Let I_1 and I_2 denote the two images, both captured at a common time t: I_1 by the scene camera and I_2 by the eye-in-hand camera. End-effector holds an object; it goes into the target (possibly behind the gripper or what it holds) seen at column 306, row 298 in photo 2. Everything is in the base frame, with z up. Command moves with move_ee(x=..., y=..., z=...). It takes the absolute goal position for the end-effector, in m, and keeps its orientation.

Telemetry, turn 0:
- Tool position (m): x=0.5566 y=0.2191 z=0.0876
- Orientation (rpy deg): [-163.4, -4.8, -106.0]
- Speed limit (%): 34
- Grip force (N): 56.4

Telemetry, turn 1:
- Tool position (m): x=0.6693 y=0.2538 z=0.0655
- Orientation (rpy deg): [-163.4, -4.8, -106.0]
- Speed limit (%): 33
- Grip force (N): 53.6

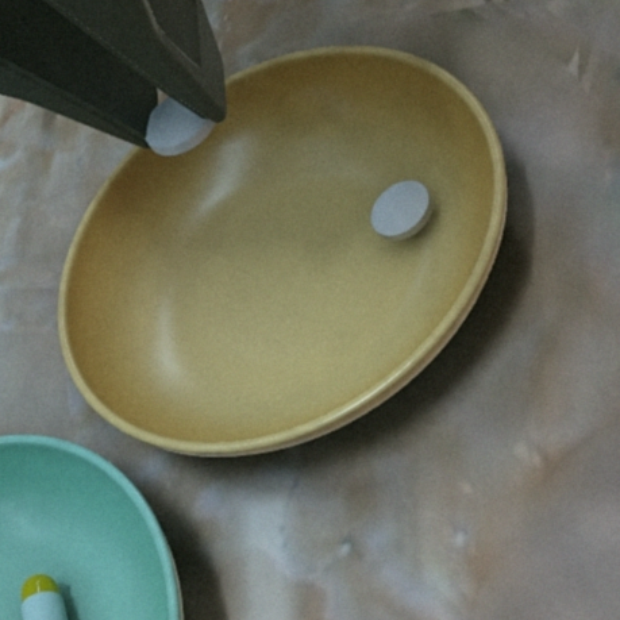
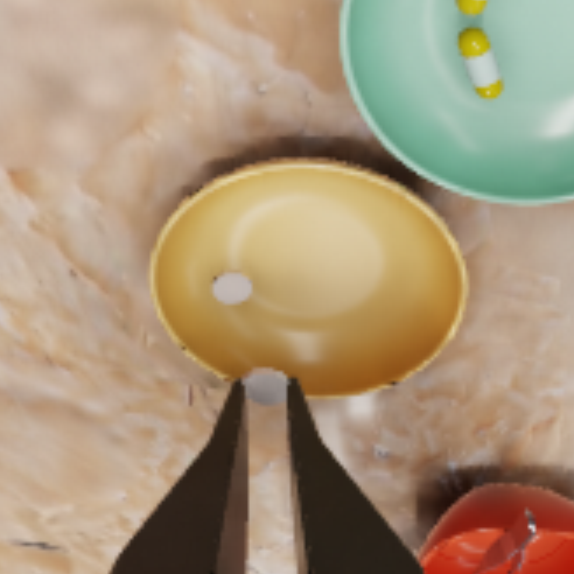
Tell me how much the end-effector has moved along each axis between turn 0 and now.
x=0.1127 y=0.0347 z=-0.0221
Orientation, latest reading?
[-163.4, -4.8, -106.0]
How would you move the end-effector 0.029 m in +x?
move_ee(x=0.6983, y=0.2538, z=0.0655)
